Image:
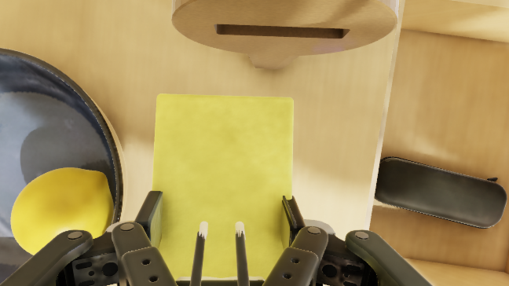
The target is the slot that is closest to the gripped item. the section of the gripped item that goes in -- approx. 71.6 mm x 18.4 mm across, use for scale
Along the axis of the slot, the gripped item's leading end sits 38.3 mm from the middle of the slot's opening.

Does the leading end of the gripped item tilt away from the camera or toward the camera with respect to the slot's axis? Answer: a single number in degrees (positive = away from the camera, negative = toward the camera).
+7.3

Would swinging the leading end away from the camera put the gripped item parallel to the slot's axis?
No

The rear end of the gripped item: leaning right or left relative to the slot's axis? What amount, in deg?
Right, 0.9°

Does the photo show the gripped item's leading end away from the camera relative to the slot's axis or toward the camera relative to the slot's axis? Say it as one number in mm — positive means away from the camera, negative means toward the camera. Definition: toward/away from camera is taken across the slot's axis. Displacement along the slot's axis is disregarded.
-6.9

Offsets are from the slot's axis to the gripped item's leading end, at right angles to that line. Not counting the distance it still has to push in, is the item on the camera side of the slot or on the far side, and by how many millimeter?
On the camera side, 6.9 mm.

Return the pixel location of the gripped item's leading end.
[225, 98]

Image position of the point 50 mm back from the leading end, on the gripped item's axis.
[223, 191]

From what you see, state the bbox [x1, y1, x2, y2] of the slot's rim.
[213, 23, 351, 38]

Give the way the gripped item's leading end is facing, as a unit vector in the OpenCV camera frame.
[0.03, -1.00, 0.07]

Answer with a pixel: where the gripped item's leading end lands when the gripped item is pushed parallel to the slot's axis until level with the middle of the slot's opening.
[228, 26]

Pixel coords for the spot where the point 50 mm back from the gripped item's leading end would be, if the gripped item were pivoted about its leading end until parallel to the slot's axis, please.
[222, 190]
